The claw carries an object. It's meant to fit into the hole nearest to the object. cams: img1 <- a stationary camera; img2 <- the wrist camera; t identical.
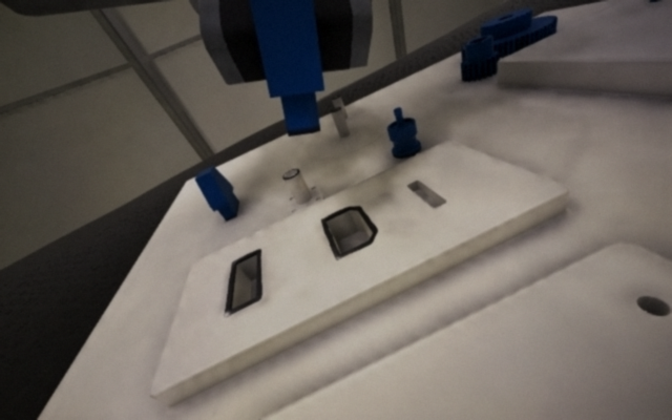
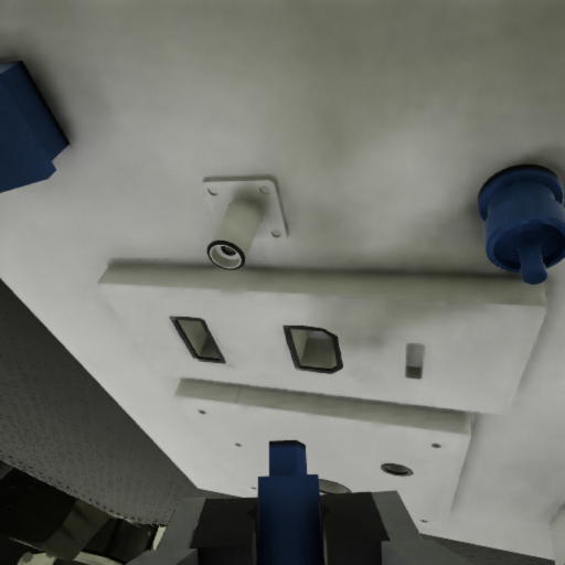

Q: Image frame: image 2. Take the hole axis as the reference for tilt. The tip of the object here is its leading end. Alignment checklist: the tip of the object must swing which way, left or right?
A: right
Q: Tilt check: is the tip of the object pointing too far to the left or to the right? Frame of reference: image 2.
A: left
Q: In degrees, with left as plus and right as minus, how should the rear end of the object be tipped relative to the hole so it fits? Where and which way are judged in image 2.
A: +14°
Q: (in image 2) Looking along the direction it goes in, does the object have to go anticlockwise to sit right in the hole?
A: Yes
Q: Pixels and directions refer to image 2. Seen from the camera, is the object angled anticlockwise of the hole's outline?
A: No
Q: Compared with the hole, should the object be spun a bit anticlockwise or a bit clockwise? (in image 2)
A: anticlockwise
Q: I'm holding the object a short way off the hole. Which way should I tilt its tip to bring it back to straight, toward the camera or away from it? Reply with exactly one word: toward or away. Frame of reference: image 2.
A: toward
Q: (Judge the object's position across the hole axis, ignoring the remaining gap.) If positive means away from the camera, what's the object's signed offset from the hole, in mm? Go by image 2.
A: -4.4 mm
